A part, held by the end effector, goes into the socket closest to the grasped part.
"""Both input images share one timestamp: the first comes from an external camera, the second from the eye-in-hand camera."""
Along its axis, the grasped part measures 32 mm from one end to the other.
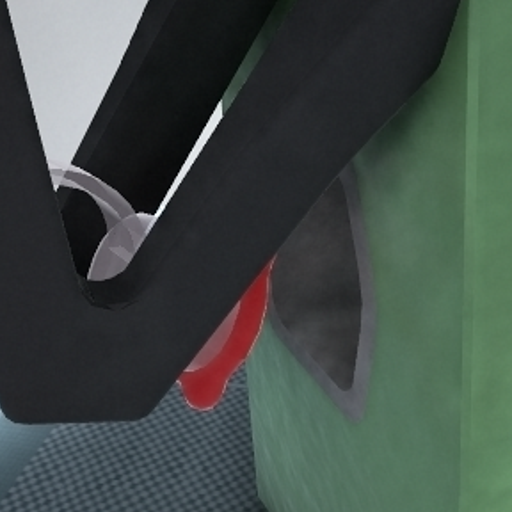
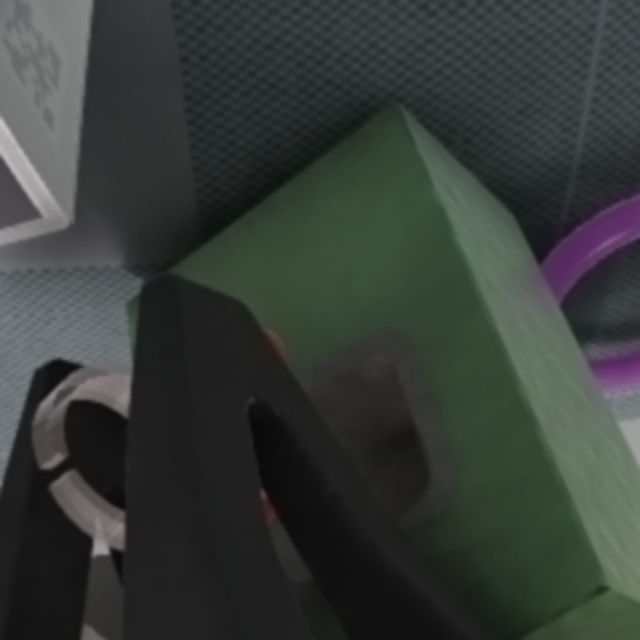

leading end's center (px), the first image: [217, 302]
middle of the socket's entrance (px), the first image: [309, 267]
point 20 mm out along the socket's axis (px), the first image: [152, 302]
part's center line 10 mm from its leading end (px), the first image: [144, 286]
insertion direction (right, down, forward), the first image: [0.92, -0.21, 0.33]
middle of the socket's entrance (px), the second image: [330, 465]
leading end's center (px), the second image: [256, 427]
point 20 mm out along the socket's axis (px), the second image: [225, 406]
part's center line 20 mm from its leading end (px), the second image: [139, 453]
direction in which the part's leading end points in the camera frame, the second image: [0.55, 0.13, 0.83]
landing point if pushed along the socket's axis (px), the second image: [320, 462]
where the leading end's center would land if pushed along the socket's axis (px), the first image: [315, 280]
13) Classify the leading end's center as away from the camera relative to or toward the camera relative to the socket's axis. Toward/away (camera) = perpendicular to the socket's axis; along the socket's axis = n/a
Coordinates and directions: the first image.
toward
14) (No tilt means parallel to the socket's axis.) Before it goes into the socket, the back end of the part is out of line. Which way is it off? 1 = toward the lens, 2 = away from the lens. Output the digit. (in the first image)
1
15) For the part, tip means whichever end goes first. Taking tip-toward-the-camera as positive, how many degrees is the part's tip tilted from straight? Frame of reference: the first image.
-22 degrees
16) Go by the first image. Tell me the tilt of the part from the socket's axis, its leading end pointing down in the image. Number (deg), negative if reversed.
21
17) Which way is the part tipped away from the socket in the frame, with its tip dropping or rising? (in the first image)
dropping
